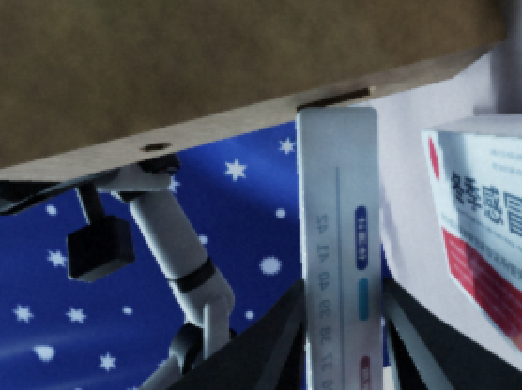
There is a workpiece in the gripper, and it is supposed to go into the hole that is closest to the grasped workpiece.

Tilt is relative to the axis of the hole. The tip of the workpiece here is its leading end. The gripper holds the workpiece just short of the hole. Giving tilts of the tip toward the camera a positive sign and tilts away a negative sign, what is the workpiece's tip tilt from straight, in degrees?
+2°
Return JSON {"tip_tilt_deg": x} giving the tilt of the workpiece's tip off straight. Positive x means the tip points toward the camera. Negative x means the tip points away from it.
{"tip_tilt_deg": 2}
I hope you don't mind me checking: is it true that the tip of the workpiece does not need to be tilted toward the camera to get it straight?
Yes
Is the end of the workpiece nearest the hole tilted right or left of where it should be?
right
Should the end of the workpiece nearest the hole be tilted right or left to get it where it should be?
left
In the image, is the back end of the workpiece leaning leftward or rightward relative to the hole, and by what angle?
Leftward, 14°
